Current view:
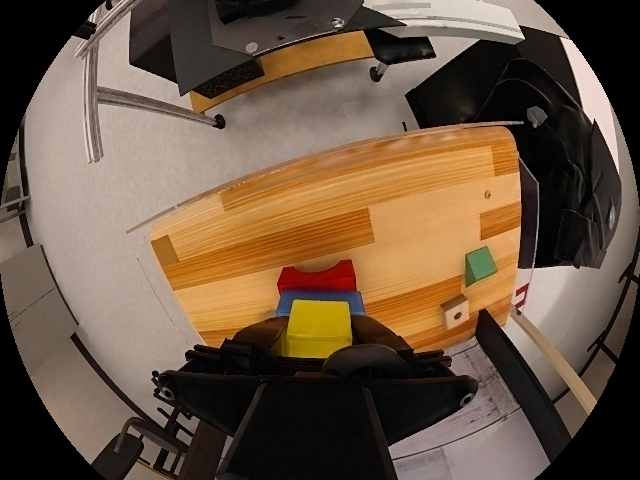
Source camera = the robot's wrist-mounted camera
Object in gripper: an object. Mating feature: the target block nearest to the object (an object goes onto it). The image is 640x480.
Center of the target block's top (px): [320, 328]
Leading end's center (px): [319, 319]
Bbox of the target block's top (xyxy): [275, 310, 366, 342]
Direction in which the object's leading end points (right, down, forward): [0.02, -0.33, 0.94]
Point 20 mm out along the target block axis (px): [319, 349]
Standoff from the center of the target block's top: 15 mm
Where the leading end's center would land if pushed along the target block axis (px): [320, 304]

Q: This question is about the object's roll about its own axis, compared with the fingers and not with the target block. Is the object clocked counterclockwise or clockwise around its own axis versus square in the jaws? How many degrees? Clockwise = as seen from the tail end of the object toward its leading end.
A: 2° clockwise

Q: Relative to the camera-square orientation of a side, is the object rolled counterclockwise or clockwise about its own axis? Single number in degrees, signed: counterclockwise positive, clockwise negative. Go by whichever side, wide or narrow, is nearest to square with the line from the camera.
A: 0

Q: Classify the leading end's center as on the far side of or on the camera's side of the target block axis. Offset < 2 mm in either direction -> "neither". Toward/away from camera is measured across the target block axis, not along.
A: Camera's side

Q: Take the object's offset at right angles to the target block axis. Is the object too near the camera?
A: Yes
